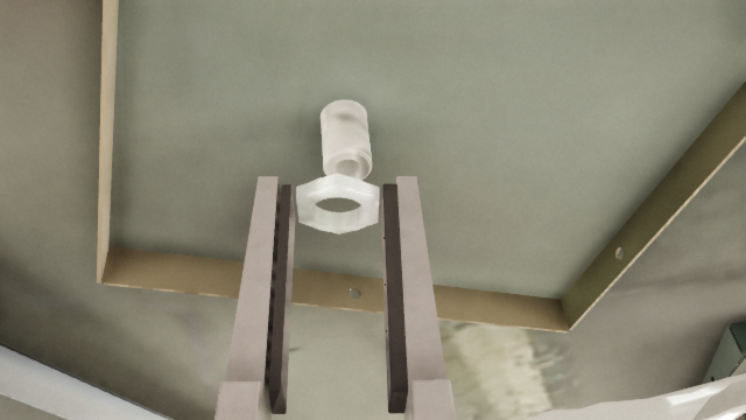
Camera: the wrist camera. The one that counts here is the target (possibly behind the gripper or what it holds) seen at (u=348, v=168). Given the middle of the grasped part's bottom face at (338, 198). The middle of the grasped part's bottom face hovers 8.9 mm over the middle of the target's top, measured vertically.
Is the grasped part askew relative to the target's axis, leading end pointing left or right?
right
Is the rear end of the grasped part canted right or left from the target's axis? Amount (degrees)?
left, 4.2°
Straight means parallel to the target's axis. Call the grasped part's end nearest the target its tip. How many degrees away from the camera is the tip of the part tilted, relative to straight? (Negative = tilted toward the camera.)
-9.2°
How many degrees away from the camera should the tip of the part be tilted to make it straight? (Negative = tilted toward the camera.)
9.2°
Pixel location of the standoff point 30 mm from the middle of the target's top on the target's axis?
(357, 277)
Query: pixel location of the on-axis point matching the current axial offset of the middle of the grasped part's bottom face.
(350, 198)
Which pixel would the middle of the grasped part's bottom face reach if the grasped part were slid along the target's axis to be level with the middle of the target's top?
(336, 168)
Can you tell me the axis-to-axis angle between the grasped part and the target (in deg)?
10.1°
